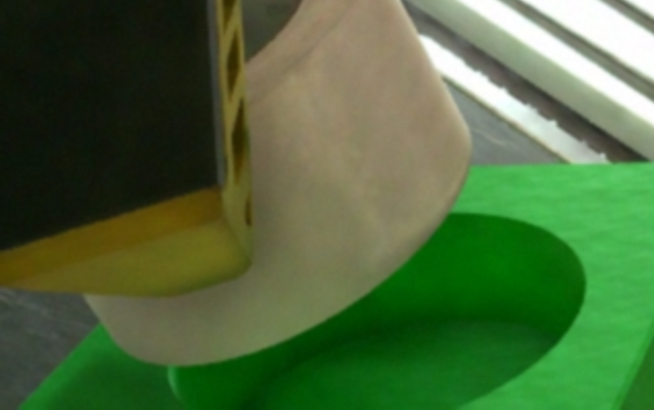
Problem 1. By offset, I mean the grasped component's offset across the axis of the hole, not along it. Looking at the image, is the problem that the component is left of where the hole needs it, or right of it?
It's left of it.
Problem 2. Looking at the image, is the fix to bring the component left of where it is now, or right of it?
The fix is to bring it right.
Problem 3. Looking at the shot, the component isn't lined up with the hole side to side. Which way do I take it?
Right
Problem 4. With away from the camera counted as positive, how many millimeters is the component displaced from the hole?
15.7 mm
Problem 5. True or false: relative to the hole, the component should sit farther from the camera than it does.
False
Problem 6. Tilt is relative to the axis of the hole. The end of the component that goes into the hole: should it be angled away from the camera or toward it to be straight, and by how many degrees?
Toward the camera, 3°
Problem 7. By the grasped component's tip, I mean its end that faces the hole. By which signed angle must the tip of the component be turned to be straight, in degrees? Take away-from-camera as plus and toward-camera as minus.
-3°
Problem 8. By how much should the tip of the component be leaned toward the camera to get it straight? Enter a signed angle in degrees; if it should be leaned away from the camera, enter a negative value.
3°
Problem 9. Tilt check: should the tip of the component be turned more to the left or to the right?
left
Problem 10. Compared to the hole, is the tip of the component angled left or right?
Right.
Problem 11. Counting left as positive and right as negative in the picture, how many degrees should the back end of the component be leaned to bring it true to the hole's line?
-14°
